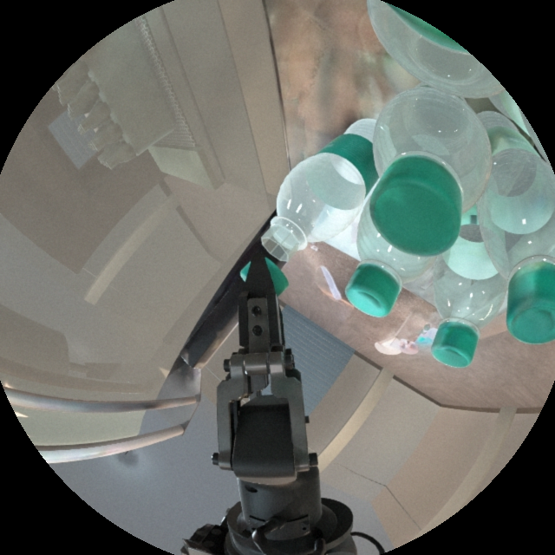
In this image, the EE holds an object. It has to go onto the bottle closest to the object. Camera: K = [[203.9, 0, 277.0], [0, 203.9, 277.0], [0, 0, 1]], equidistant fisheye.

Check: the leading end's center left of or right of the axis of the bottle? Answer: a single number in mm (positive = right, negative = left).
+8.4
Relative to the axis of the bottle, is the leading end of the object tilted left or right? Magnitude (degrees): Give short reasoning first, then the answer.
Leading end at (272, 270)
10 mm back along its center line: (262, 280)
If it were straight, that would be at (263, 281)
The difference has a component of 1.2 px left
At about 1.46 px/mm, that's 1.2 / 1.46 = 0.8 mm
Its back end leans asin(0.8 / 10) = 5° that way, so its leading end points right
Final answer: Right, 5 deg
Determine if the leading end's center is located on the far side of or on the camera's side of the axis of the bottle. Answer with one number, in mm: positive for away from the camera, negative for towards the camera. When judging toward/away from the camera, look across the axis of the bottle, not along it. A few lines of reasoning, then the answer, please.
Leading end at (272, 270), bottle at (274, 249)
Gap along the axis ≈ 11.7 mm
Pushed straight on, it lands at (282, 258)
Its miss has a component of 1.9 px away from the camera
Scale that way ≈ 0.52 px/mm
Offset = 1.9 / 0.52 = 3.7 mm
Final answer: +3.7
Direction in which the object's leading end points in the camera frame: [0.67, -0.69, 0.27]
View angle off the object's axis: 74 deg
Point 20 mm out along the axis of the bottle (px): (256, 270)
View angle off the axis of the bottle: 68 deg
